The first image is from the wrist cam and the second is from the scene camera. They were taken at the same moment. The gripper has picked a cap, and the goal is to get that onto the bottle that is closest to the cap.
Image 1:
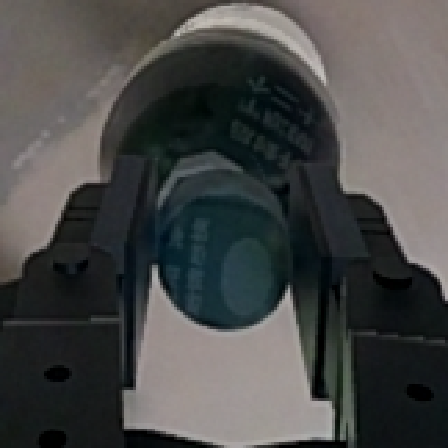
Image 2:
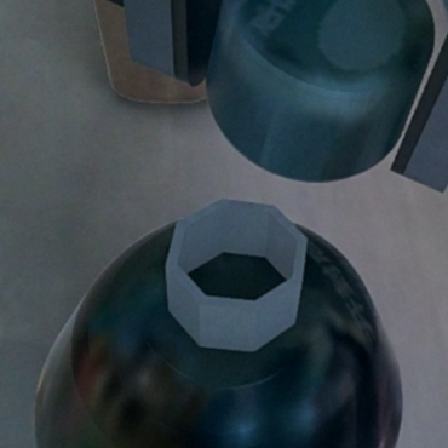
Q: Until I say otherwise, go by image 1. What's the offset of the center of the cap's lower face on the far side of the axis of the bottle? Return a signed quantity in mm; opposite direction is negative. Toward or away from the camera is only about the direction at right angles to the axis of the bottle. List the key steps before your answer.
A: Image 1: leading end at [221, 233], bottle at [202, 209]
Image 2: leading end at [308, 104], bottle at [239, 251]
Let g be the gap along the axis, d the offset away from image 1's camera, and s the offset to the right in image 1
s ≈ 4.7 mm
In image 1 it looks 3.0 mm out along the axis: 0.3 g + 0.95 d - 0.04 s = 3.0
In image 2 it looks 17.8 mm out along the axis: 0.58 g - 0.67 d - 0.46 s = 17.8
Solving: g = 28.1 mm, d = -5.5 mm
Final answer: -5.5
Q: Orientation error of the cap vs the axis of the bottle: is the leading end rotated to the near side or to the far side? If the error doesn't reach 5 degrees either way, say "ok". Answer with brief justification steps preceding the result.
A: If it were straight, the cap would be seen about 19° from end-on
It's seen about 20° from end-on
Its back end leans 20 - 19 = 1° to the far side, so its leading end points to the near side
Final answer: ok
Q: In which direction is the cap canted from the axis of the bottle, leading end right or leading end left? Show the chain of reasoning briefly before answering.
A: Leading end at [221, 233]
10 mm back along its center line: [222, 254]
If it were straight, that would be at [217, 252]
The difference has a component of 6.2 px right
At about 5.97 px/mm, that's 6.2 / 5.97 = 1.0 mm
Its back end leans asin(1.0 / 10) = 6° that way, so its leading end points left
Final answer: left
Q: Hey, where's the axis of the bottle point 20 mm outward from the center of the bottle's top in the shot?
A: [192, 240]
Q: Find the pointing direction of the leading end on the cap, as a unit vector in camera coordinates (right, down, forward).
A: [0.04, -0.13, 0.99]
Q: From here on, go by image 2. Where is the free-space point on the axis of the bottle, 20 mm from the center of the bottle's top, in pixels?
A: [243, 157]
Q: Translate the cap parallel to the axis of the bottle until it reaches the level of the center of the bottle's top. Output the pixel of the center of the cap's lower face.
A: [290, 242]
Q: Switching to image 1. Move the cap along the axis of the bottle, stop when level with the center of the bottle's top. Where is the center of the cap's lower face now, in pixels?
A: [230, 190]
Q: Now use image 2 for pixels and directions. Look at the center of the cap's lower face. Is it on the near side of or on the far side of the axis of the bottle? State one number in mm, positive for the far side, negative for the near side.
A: 2.3
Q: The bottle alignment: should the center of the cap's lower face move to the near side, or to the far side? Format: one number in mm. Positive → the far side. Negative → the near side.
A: -2.3
